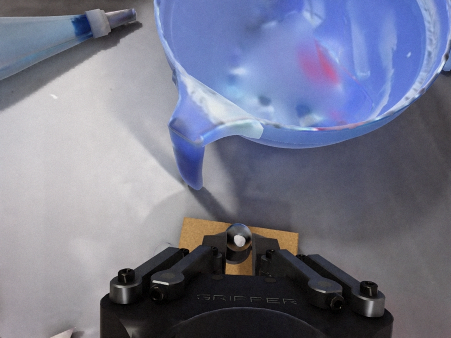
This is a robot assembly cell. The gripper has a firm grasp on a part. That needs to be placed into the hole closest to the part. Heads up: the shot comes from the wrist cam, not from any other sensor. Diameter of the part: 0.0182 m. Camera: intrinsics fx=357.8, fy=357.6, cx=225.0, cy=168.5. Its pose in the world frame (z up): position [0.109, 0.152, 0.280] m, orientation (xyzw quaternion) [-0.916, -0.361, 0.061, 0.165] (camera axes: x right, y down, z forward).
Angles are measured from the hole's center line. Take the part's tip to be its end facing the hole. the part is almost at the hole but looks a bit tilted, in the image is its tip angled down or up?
its tip is angled up.

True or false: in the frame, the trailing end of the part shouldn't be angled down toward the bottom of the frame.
True

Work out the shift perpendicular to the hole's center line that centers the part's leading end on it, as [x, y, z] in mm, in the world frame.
[1.0, -4.4, 0.0]

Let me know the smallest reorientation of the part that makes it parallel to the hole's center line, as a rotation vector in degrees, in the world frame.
[-10, -9, 0]

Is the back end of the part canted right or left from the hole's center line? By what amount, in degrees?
0.4° left

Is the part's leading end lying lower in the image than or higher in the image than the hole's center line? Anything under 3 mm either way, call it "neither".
Higher

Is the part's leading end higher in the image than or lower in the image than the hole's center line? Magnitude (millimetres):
3.9 mm higher

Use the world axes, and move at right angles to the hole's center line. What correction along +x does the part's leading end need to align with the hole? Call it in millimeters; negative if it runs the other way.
+1.0
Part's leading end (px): [237, 237]
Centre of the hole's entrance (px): [233, 247]
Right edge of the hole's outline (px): [247, 247]
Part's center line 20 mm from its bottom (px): [239, 239]
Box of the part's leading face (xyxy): [224, 223, 251, 251]
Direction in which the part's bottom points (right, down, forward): [0.00, 0.13, 0.99]
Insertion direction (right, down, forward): [-0.01, 0.35, 0.94]

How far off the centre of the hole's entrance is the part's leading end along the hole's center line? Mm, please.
Unclear from nearly end-on: about 0 to 24 mm. A look from the side would help.
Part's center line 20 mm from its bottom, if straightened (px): [239, 231]
